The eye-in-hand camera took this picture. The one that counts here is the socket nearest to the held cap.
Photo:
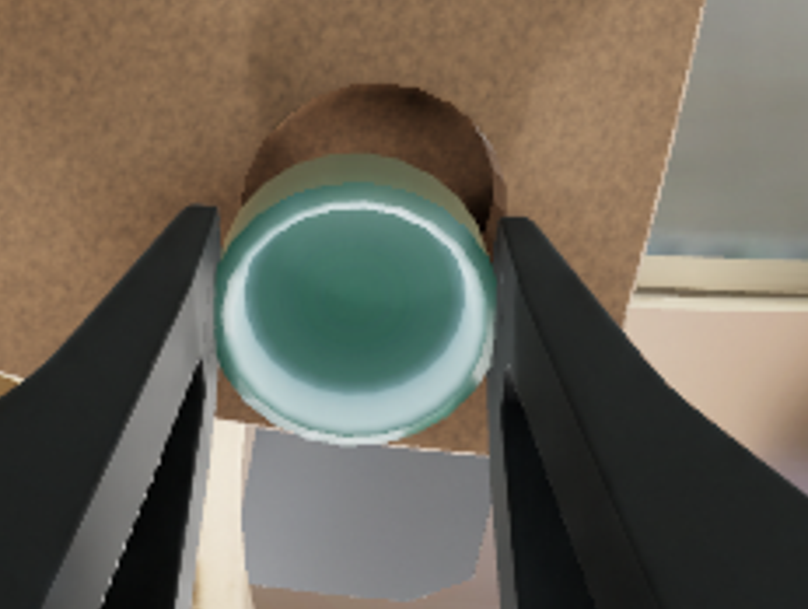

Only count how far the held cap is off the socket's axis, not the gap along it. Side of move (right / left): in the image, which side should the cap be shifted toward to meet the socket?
Right
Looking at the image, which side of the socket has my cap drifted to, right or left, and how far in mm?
Left, 4.4 mm
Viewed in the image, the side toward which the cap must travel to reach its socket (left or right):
Right
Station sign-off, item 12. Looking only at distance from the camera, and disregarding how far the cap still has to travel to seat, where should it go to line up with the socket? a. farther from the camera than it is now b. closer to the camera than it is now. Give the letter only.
b
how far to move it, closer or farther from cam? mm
closer, 3.5 mm
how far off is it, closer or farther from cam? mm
farther, 3.5 mm
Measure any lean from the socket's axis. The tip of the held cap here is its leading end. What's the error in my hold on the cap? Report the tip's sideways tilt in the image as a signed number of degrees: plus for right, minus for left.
5°
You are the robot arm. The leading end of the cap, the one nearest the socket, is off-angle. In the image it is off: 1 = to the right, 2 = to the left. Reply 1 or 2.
1
